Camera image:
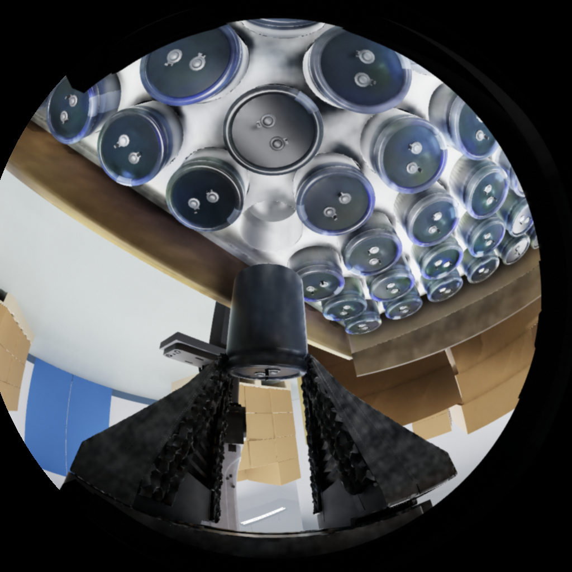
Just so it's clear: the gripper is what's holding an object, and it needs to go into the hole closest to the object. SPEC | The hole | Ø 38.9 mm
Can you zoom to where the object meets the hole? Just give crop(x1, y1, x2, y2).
crop(170, 100, 470, 400)
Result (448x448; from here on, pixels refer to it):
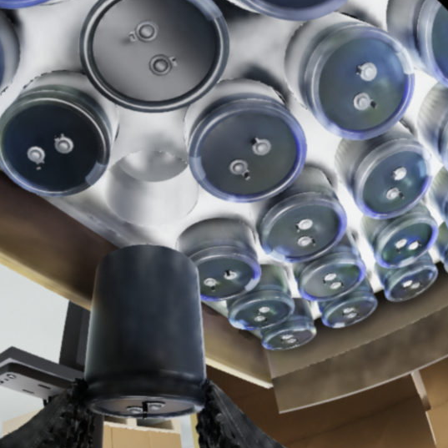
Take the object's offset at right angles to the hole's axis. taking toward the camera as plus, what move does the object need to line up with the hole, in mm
+14.2 mm
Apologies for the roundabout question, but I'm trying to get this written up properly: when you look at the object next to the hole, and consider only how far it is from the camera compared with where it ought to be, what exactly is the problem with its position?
It's too far from the camera
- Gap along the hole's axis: 31.5 mm
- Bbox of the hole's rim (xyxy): [103, 151, 198, 226]
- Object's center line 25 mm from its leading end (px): [145, 336]
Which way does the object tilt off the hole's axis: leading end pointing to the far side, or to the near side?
Near side
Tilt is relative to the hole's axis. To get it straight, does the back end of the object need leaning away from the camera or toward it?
Toward the camera
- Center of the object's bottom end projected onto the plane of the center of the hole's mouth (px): [149, 217]
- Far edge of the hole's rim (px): [149, 226]
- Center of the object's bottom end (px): [147, 274]
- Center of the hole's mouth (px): [150, 192]
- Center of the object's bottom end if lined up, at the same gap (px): [148, 250]
